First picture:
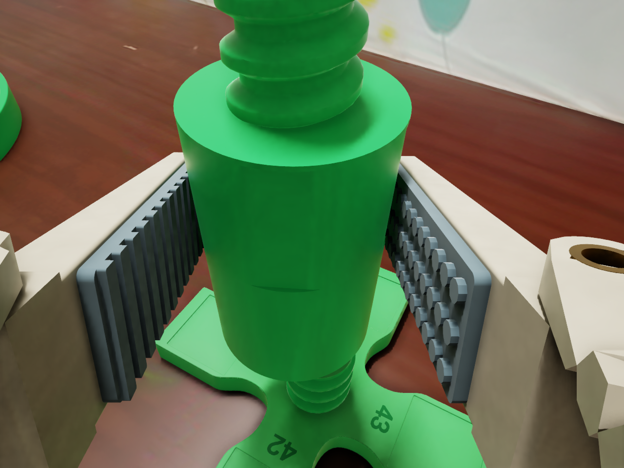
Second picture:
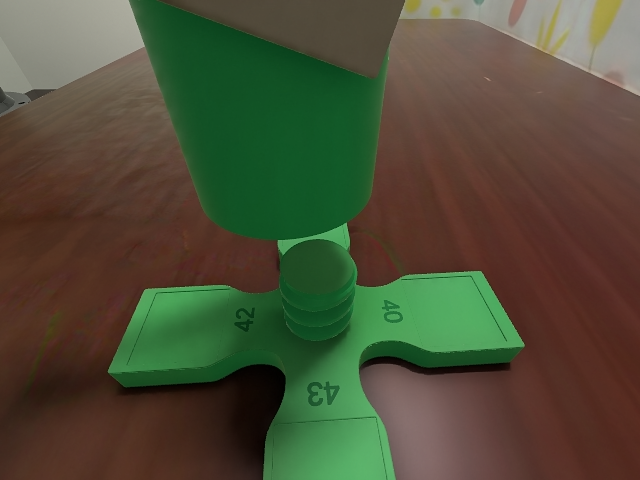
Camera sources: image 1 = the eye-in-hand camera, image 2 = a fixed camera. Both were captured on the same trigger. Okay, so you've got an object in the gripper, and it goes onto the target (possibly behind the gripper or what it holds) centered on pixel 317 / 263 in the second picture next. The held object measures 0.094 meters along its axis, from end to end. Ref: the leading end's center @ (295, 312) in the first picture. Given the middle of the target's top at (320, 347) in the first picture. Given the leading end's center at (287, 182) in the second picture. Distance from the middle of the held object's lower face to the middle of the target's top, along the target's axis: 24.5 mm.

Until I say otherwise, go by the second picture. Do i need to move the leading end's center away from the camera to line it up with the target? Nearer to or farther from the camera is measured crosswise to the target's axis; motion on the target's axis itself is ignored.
No
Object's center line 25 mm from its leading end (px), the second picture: (275, 70)
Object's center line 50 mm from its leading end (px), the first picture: (294, 172)
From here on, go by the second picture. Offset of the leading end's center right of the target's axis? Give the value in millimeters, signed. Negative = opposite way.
-6.6
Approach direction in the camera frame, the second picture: [0.01, 0.73, 0.69]
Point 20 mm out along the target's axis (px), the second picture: (315, 209)
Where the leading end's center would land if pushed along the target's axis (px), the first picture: (295, 355)
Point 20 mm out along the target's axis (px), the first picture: (322, 312)
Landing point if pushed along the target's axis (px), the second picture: (294, 251)
